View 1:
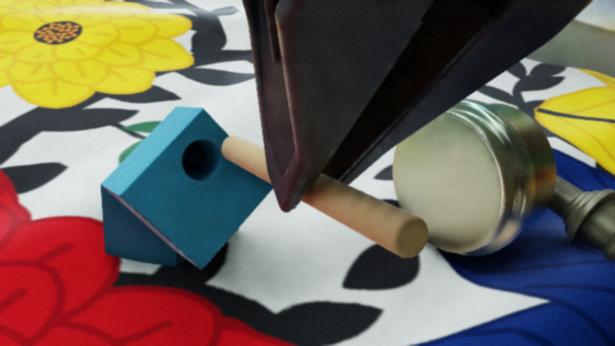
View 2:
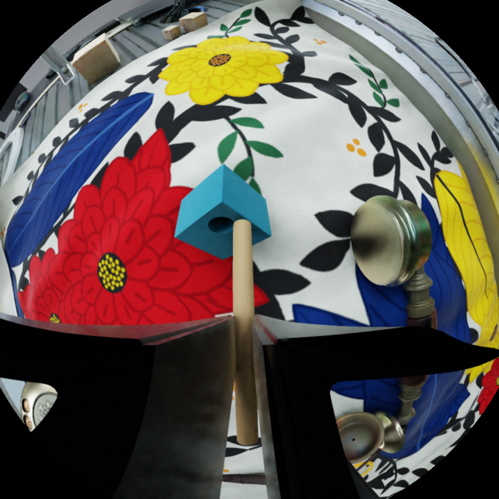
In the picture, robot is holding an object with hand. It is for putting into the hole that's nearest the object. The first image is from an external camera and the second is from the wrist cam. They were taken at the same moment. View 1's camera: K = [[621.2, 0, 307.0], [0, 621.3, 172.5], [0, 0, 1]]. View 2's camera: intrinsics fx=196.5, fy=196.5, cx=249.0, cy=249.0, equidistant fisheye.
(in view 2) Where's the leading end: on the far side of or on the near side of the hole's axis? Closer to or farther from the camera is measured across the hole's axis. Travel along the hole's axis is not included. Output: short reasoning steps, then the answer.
View 2: leading end at (242, 223), hole at (221, 225)
View 1: leading end at (233, 147), hole at (202, 160)
Let g be the gap along the axis, d the offset away from view 2's camera, and s the offset to the right in view 2
s ≈ 9.1 mm
In view 2 it looks -1.1 mm out along the axis: 0.79 g + 0.62 d - 0.04 s = -1.1
In view 1 it looks -6.0 mm across the axis (down is positive): 0.95 d - 0.3 s = -6.0
Solving: g = 1.8 mm, d = -3.4 mm
Final answer: Near side
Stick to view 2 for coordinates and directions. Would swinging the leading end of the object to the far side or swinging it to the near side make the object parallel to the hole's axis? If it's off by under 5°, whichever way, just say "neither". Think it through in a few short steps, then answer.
If it were straight, the object would be seen about 51° from end-on
It's seen about 58° from end-on
Its back end leans 58 - 51 = 7° to the far side, so its leading end points to the near side
Final answer: Far side
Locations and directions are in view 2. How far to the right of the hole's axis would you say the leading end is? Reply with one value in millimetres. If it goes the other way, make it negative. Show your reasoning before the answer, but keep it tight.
Leading end at (242, 223), hole at (221, 225)
Gap along the axis ≈ 1.9 mm
Pushed straight in, it lands at (242, 220)
Its miss has a component of 20.5 px right
Scale that way ≈ 2.25 px/mm
Offset = 20.5 / 2.25 = 9.1 mm
Final answer: 9.1
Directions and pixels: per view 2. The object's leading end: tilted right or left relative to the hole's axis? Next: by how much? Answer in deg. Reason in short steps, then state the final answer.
Leading end at (242, 223)
50 mm back along its center line: (244, 346)
If it were straight, that would be at (249, 346)
The difference has a component of 4.2 px left
At about 2.94 px/mm, that's 4.2 / 2.94 = 1.4 mm
Its back end leans asin(1.4 / 50) = 2° that way, so its leading end points right
Final answer: Right, 2°
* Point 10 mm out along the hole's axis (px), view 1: (214, 163)
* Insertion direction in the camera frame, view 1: [-0.49, -0.11, 0.87]
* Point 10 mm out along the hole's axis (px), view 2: (221, 244)
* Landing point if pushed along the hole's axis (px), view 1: (230, 147)
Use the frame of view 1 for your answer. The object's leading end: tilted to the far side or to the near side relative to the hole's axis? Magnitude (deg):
0°
